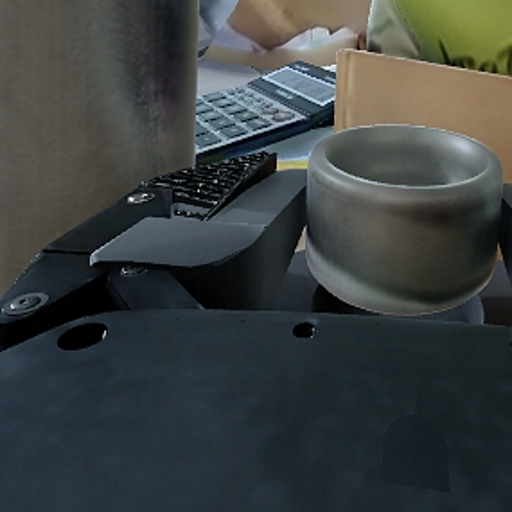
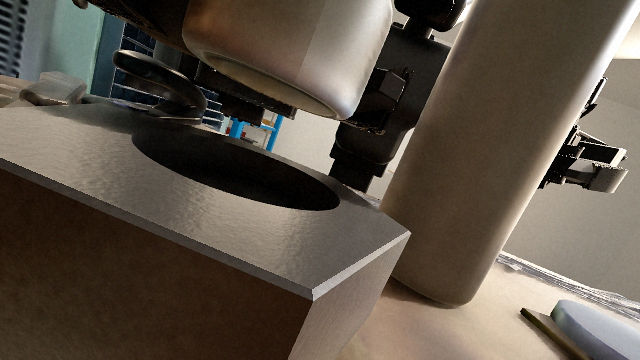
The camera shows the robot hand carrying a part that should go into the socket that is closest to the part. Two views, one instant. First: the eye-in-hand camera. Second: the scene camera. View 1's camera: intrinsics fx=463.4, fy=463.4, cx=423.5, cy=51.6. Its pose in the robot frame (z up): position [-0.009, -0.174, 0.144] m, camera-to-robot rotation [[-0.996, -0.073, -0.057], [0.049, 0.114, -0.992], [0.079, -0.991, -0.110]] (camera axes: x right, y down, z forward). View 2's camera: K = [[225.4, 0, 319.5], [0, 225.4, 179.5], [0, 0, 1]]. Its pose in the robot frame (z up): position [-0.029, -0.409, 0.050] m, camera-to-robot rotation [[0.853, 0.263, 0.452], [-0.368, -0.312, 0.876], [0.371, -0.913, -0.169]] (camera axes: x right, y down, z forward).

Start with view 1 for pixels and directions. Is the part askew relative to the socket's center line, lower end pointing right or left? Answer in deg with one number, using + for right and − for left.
1
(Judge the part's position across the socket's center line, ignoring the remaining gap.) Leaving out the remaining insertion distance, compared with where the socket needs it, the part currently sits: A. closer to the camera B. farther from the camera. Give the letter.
A
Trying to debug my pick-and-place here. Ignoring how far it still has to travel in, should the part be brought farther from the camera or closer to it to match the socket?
Farther
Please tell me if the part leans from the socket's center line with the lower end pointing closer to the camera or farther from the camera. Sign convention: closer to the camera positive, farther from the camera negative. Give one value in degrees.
-1
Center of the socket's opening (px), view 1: (398, 301)
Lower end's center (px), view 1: (400, 256)
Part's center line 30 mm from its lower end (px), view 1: (406, 169)
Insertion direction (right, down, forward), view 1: [-0.08, 0.99, 0.11]
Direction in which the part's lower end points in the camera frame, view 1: [-0.07, 0.99, 0.13]
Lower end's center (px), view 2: (273, 91)
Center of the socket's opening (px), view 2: (252, 165)
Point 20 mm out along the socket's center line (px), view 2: (272, 107)
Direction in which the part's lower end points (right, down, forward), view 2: [-0.37, 0.92, 0.15]
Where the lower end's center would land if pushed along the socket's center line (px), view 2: (250, 156)
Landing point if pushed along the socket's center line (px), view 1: (395, 329)
